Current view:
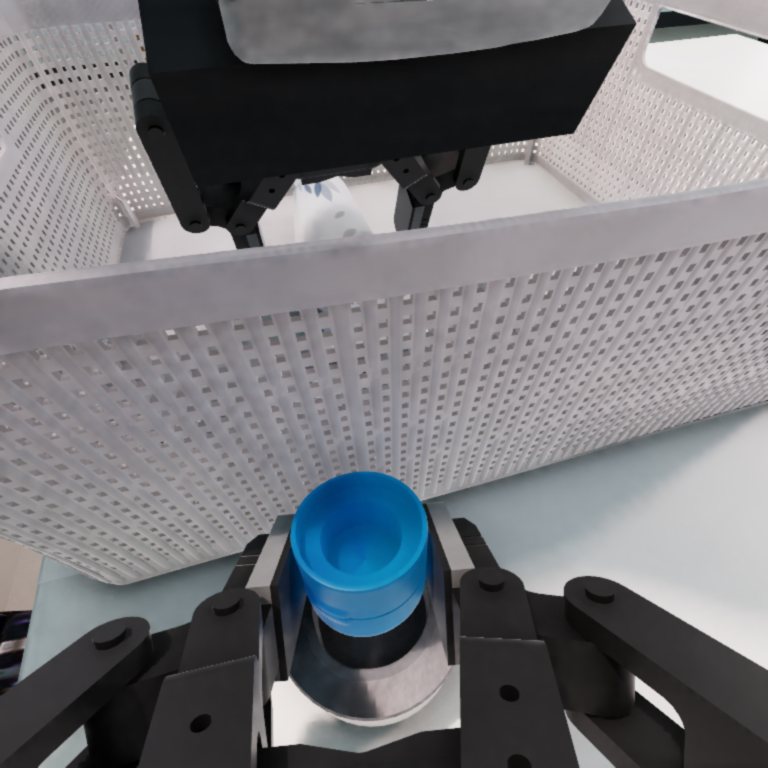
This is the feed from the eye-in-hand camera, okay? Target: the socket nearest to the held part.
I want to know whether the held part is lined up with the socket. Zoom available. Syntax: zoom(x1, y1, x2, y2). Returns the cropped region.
zoom(250, 440, 540, 730)
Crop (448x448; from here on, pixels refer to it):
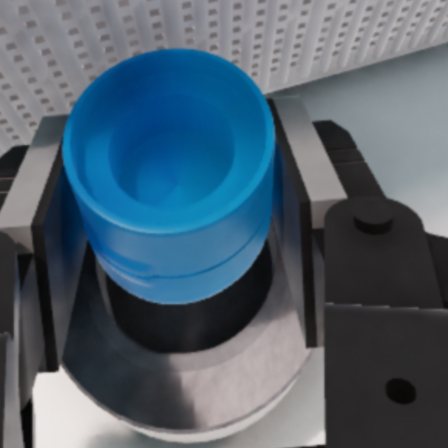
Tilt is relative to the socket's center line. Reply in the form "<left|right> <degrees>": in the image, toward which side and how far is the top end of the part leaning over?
left 2
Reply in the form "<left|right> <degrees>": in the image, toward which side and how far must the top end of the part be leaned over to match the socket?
right 2
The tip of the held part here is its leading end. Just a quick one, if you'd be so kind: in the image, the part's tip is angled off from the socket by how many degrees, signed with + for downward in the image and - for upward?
+12°
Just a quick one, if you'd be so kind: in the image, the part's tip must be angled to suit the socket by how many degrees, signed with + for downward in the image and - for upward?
-12°
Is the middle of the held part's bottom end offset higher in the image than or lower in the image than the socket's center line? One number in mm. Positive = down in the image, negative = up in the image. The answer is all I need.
-3.5
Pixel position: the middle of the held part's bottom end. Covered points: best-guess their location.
(181, 210)
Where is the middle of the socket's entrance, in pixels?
(185, 246)
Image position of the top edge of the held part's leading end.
(184, 131)
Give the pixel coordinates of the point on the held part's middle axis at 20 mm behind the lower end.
(171, 145)
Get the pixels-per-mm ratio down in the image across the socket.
5.7
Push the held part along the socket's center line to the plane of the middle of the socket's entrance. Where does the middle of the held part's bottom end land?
(183, 227)
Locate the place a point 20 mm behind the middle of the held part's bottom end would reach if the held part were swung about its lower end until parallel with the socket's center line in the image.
(175, 171)
